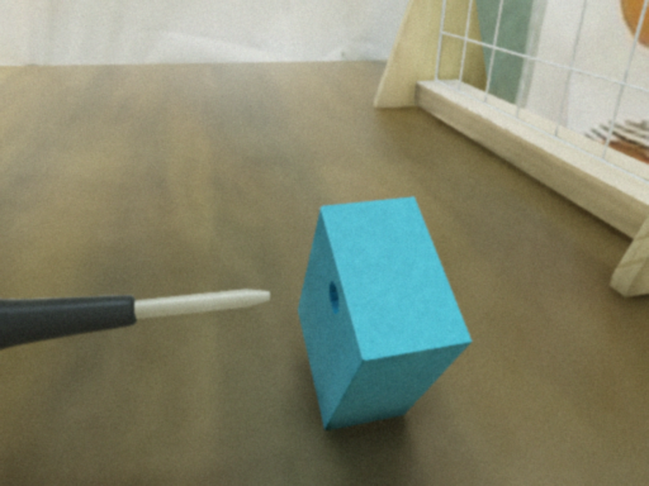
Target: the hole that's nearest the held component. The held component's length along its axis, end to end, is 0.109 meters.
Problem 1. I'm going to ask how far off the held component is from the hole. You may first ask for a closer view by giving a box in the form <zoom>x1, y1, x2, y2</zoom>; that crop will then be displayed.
<zoom>100, 170, 380, 450</zoom>
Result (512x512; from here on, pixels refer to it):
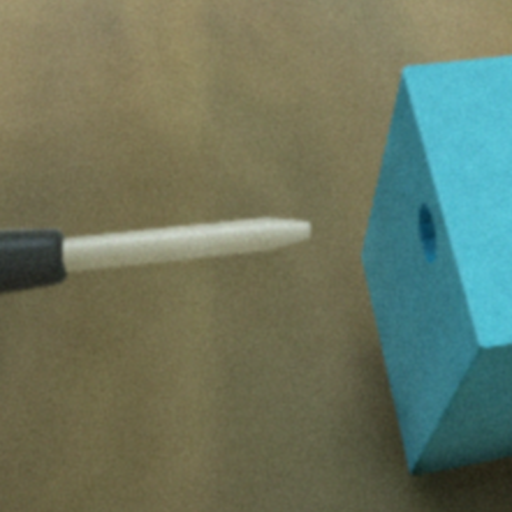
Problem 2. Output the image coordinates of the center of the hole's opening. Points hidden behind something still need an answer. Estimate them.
[427, 233]
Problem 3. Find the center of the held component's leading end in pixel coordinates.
[309, 229]
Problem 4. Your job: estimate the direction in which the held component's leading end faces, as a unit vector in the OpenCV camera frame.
[0.98, -0.09, 0.16]
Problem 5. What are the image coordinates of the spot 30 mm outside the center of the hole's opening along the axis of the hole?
[221, 262]
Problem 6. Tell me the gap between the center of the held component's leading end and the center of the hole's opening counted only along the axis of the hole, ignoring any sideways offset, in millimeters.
16.9 mm
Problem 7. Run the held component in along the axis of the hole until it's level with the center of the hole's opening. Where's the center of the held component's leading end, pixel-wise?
[421, 214]
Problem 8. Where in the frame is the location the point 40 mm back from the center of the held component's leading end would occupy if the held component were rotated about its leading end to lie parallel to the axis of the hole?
[18, 269]
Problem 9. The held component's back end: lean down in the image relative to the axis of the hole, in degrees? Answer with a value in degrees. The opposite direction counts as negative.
-2
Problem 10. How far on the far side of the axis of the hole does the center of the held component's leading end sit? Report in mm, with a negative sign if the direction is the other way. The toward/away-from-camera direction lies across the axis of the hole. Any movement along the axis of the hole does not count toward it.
1.8
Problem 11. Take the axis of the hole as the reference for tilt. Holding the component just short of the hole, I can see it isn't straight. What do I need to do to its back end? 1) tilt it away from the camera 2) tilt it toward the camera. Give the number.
2
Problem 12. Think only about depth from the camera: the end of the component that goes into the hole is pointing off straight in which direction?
Toward the camera
